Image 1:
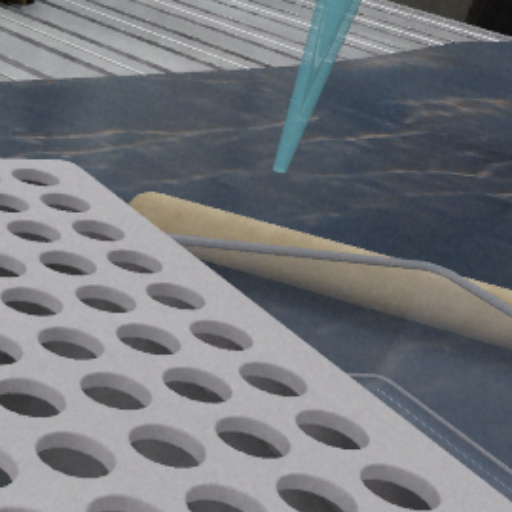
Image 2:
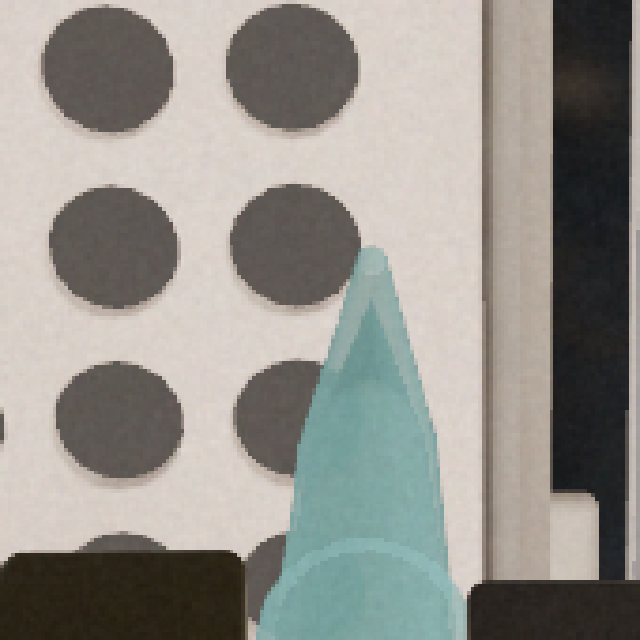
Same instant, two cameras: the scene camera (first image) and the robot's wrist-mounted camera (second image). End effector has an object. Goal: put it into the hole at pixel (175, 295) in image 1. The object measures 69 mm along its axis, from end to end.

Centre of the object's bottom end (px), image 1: (279, 170)
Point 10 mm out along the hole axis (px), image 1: (196, 224)
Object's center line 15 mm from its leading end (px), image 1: (323, 43)
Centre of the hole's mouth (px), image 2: (291, 71)
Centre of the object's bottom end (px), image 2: (372, 260)
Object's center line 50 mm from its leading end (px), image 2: (366, 605)
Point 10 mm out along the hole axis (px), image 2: (287, 106)
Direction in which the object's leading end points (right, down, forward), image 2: [0.01, -0.32, 0.95]
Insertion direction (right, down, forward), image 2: [0.01, -0.29, 0.96]
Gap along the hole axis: 1.96 cm
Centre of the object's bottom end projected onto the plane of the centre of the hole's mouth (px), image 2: (372, 178)
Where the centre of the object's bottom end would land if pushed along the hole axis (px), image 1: (231, 316)

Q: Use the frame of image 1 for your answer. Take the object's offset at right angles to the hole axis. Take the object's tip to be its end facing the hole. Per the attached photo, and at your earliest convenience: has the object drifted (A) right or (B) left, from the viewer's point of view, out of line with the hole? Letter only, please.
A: A

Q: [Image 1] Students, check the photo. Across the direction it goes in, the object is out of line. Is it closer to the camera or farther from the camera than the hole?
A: Closer
